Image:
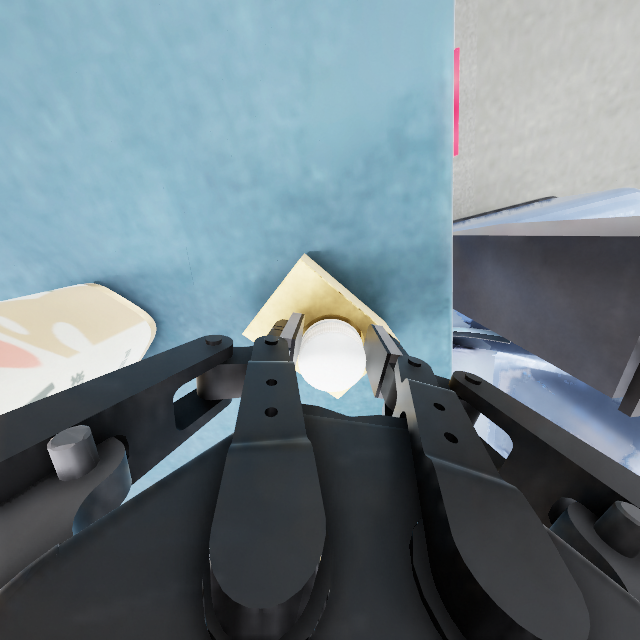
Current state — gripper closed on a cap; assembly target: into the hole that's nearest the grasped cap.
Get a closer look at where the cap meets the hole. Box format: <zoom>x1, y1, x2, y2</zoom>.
<zoom>240, 270, 370, 400</zoom>
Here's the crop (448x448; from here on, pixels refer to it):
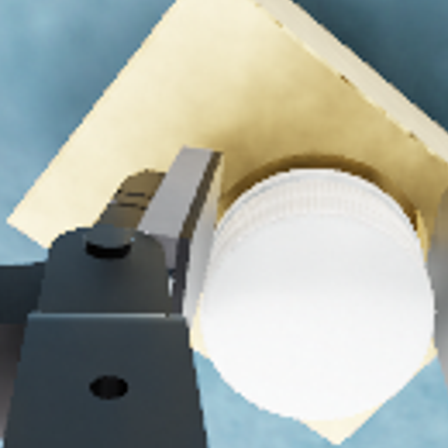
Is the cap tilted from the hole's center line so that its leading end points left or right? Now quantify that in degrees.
right, 1°
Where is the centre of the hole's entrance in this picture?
(313, 260)
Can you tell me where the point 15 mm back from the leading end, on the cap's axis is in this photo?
(316, 310)
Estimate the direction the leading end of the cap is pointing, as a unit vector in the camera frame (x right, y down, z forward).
[0.02, -0.29, 0.96]
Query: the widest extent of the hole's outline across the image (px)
229 px
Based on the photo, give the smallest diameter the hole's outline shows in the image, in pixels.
201 px
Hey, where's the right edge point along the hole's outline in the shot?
(428, 249)
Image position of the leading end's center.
(314, 270)
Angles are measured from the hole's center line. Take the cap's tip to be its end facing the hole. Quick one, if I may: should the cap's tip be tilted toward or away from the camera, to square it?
Toward
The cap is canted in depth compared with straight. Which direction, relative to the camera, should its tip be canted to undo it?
Toward the camera
